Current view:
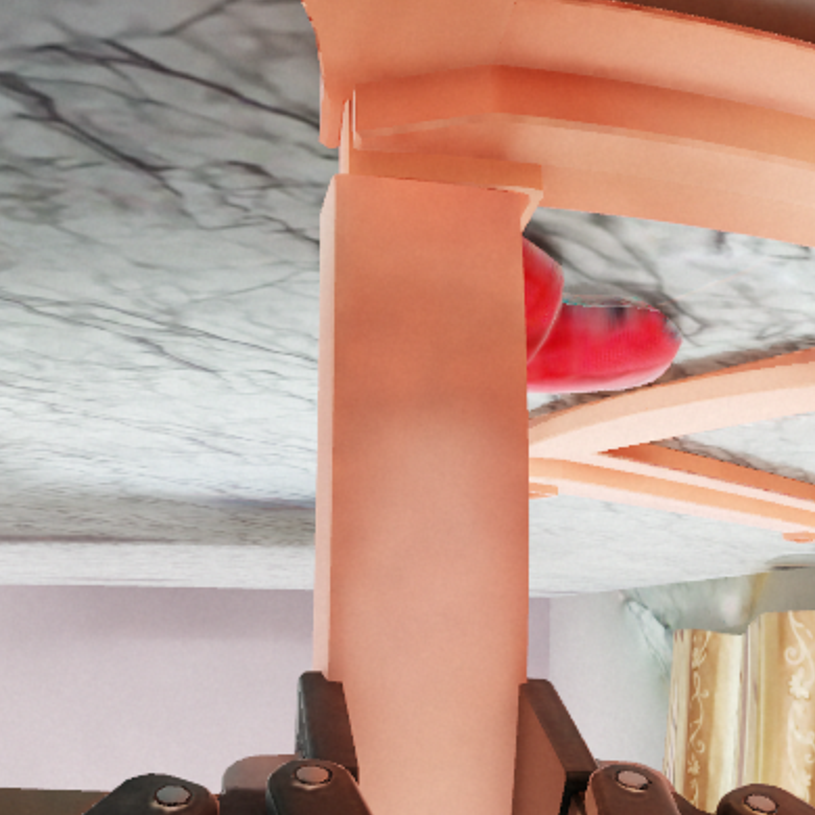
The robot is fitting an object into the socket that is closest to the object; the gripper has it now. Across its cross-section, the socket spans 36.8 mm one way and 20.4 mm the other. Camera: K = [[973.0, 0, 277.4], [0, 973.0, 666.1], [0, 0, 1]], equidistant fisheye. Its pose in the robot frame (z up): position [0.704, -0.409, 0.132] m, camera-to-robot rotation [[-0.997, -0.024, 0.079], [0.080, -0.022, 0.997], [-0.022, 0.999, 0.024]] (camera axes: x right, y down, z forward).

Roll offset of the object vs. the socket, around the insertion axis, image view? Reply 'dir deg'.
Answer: cw 5
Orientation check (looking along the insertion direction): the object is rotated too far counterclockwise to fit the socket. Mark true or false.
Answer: False
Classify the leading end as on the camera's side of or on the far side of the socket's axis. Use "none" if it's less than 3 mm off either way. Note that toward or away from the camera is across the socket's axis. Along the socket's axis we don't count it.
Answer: camera's side
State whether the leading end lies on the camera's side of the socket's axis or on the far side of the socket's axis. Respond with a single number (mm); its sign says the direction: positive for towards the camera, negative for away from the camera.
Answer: +14.2
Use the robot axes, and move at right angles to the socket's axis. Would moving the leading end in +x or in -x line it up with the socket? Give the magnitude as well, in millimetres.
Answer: 5.2 mm -x
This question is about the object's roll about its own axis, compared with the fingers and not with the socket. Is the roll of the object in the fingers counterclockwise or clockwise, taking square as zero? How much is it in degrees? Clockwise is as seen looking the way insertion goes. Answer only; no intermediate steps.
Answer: 3° clockwise
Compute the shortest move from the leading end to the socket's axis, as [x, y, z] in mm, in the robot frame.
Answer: [-5.2, 13.9, 0.0]
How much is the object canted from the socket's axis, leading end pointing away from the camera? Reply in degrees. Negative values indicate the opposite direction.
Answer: +1
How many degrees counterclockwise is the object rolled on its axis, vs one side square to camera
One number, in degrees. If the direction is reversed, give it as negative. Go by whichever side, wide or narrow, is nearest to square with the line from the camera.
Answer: -13
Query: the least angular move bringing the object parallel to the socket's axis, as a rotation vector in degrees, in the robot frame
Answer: [-1, 0, 0]
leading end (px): (418,204)
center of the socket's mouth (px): (438,205)
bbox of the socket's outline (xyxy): [349, 180, 529, 229]
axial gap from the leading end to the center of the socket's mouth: 6.7 mm
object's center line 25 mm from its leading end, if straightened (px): (419,323)
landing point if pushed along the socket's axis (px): (417,175)
